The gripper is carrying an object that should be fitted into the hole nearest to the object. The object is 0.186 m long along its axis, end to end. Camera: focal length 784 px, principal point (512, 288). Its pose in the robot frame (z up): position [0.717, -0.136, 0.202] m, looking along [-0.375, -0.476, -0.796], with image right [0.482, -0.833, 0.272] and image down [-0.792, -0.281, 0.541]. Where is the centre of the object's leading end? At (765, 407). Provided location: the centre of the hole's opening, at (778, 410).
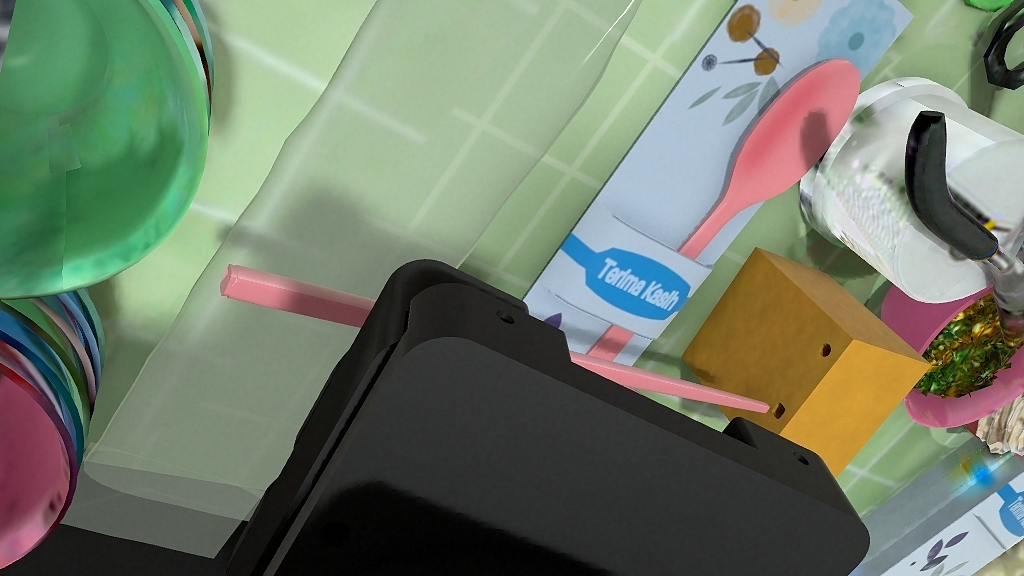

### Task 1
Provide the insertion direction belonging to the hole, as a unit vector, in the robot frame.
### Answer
[0.04, -1.00, 0.00]
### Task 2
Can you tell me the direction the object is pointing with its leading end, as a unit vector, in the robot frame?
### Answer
[-0.02, -0.99, -0.12]
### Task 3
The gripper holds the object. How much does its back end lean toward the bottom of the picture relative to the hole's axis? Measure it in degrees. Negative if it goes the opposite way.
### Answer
0
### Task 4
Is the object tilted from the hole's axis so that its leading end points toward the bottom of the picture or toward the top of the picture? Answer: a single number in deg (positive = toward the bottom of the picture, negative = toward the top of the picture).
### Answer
0
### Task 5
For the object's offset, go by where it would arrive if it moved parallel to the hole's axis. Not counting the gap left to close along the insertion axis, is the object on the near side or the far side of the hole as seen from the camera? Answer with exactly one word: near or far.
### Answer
near
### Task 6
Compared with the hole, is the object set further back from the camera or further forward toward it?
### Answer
Further forward
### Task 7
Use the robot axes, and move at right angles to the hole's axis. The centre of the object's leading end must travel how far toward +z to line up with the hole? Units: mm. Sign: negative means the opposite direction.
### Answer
-3.1
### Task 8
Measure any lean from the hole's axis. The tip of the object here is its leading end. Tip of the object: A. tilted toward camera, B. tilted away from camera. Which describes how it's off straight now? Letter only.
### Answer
B
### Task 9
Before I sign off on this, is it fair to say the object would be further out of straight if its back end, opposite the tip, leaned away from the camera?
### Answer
No
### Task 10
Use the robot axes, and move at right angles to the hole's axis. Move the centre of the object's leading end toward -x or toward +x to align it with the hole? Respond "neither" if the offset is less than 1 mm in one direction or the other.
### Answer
-x
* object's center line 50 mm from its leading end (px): (667, 384)
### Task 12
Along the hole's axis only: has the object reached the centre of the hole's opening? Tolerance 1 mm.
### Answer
no
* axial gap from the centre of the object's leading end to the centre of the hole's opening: 10.4 mm
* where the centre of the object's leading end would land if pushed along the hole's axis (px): (786, 413)
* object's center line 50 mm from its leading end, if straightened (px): (652, 379)
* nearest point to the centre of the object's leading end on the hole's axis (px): (757, 405)
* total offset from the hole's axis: 3.5 mm
